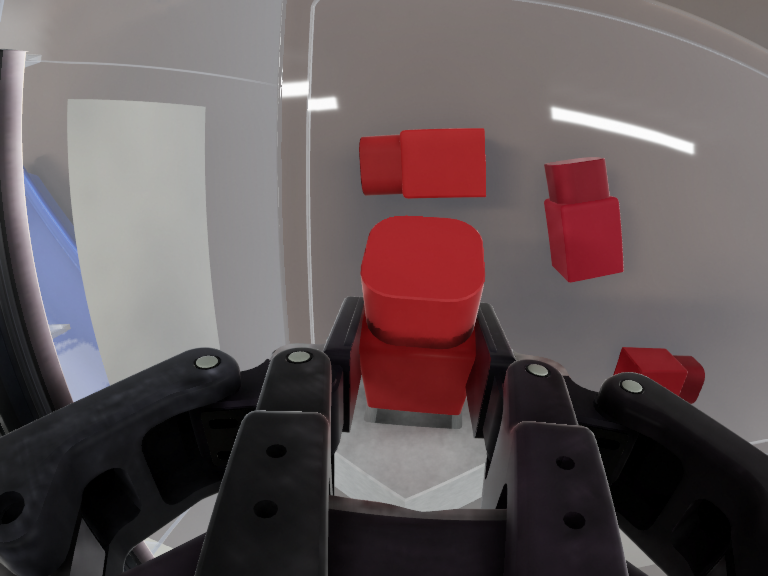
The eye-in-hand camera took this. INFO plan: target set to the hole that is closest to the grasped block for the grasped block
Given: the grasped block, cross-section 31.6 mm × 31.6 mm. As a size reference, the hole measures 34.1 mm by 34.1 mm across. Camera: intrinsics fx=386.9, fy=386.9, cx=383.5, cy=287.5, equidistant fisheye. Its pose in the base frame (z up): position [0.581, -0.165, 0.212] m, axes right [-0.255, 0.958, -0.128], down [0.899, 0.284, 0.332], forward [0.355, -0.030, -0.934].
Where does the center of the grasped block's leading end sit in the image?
(417, 371)
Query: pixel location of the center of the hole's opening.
(416, 387)
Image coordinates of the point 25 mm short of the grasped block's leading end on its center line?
(420, 330)
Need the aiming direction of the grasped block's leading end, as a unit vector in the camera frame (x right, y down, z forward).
[0.04, 0.67, 0.75]
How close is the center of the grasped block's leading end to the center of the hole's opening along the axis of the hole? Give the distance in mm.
8.5 mm
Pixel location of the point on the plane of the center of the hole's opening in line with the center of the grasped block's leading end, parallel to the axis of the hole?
(416, 386)
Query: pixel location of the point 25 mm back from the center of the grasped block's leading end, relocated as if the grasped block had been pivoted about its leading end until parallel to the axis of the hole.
(421, 320)
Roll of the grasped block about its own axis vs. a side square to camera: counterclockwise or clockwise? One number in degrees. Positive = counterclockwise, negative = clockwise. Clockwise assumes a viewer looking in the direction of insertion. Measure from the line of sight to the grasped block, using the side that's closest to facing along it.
-2
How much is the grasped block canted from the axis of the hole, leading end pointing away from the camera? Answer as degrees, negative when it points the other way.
10
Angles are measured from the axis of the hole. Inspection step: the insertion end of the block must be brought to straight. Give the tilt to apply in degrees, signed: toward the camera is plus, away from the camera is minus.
10°
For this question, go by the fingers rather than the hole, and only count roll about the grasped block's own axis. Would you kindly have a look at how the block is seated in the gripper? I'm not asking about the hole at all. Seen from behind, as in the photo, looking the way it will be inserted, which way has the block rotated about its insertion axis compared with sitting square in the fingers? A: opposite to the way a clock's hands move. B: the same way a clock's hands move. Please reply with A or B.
B
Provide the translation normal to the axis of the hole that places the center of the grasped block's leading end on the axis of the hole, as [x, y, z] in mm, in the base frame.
[0.2, -0.2, 0.5]
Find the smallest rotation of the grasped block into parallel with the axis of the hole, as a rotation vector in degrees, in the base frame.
[2, -9, 0]
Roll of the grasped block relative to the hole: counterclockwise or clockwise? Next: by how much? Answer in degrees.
1° clockwise
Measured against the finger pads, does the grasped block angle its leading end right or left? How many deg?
2° right
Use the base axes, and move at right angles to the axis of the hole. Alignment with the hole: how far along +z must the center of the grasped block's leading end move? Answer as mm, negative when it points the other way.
0.5
